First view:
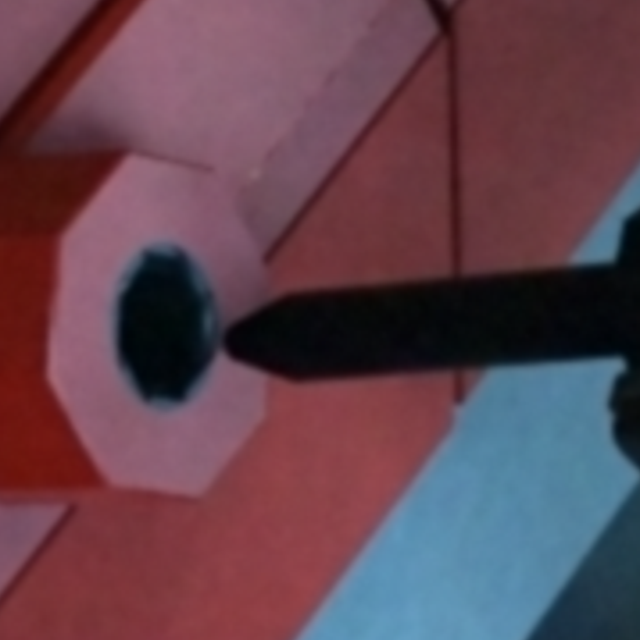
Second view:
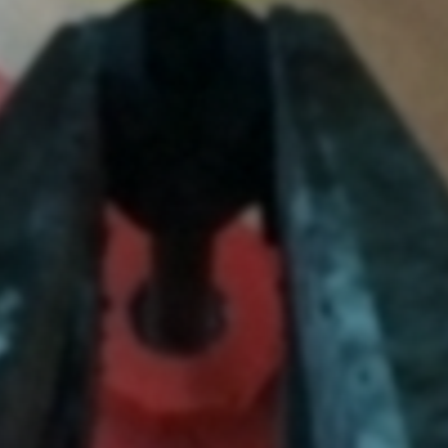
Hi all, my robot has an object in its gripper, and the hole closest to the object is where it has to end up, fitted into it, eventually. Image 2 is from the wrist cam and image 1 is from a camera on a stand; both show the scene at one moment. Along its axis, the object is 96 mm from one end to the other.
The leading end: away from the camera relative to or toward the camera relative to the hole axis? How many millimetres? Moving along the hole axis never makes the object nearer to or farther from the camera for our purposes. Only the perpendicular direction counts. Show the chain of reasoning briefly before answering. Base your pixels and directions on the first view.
The first view: leading end at (234, 342), hole at (164, 327)
The second view: leading end at (181, 345), hole at (177, 312)
Let g be the gap along the axis, d the offset away from the first view's camera, and s the offset downward in the first view
s ≈ 1.2 mm
In the first view it looks 4.5 mm out along the axis: 0.77 g + 0.64 d = 4.5
In the second view it looks -3.6 mm out along the axis: 0.28 g - 0.89 d - 0.37 s = -3.6
Solving: g = 2.3 mm, d = 4.3 mm
Answer: Away, 4.3 mm

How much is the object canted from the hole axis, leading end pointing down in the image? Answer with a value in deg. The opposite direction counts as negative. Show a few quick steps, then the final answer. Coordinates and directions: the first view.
Leading end at (234, 342)
30 mm back along its center line: (567, 313)
If it were straight, that would be at (610, 327)
The difference has a component of 15.1 px up in the image
At about 16.15 px/mm, that's 15.1 / 16.15 = 0.9 mm
Its rear end leans asin(0.9 / 30) = 2° that way, so its leading end points down in the image
Answer: 2

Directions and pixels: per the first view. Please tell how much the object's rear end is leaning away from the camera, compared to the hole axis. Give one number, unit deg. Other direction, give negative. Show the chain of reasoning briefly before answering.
If it were straight, the object would be seen about 51° from end-on
It's seen about 43° from end-on
Its rear end leans 51 - 43 = 8° toward the camera, so its leading end points away from the camera
Answer: -8
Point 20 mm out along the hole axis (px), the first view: (410, 316)
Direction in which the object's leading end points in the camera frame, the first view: [-0.64, -0.01, 0.77]
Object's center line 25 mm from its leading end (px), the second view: (181, 243)
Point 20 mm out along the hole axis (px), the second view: (181, 256)
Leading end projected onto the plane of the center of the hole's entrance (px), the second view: (180, 350)
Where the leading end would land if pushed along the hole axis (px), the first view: (207, 343)
